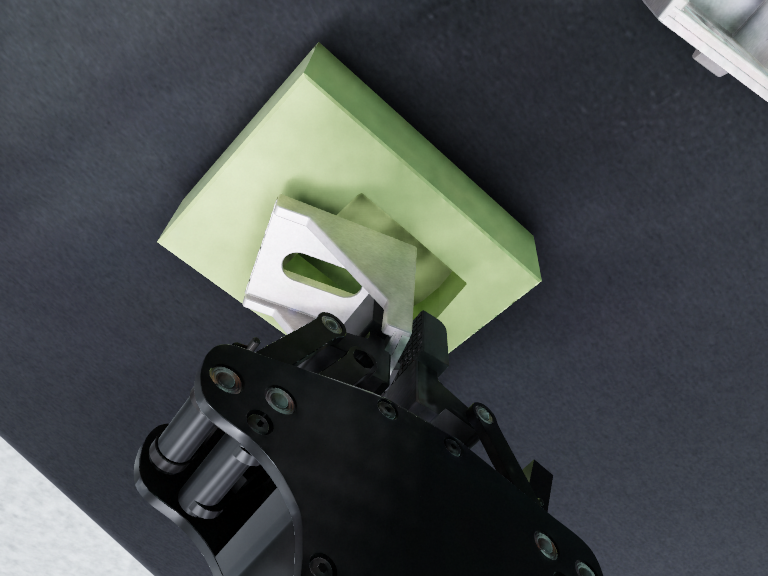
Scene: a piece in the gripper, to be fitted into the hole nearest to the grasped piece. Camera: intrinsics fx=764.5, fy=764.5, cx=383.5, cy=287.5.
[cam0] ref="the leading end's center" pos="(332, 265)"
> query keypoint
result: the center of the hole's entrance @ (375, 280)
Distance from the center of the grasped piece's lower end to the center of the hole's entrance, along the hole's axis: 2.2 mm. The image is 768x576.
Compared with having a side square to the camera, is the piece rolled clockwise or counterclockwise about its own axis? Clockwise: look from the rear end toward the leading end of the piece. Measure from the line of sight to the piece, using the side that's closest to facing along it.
clockwise
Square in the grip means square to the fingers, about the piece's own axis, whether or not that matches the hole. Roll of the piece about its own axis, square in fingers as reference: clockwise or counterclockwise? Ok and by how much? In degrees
14° counterclockwise
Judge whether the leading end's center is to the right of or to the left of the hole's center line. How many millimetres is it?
12.7 mm left
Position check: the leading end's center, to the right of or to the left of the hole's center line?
left
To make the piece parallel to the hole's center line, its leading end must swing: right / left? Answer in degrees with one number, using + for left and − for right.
0
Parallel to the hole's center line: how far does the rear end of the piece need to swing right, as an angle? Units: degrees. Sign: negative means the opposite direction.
0
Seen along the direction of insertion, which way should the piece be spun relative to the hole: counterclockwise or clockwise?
It should be spun clockwise.
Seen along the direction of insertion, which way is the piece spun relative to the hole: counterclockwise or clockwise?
It's spun counterclockwise.
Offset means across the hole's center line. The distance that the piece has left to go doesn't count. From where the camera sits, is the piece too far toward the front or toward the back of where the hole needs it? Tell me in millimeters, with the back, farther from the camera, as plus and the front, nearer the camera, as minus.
-3.5 mm
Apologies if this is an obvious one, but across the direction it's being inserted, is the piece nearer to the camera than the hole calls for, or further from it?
nearer
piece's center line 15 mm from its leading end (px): (324, 296)
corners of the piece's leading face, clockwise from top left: (274, 232), (397, 276), (386, 297), (267, 255)
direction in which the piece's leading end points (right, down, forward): [0.07, -0.56, 0.83]
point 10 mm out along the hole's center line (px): (372, 300)
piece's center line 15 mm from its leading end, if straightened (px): (324, 296)
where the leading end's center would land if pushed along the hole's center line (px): (333, 261)
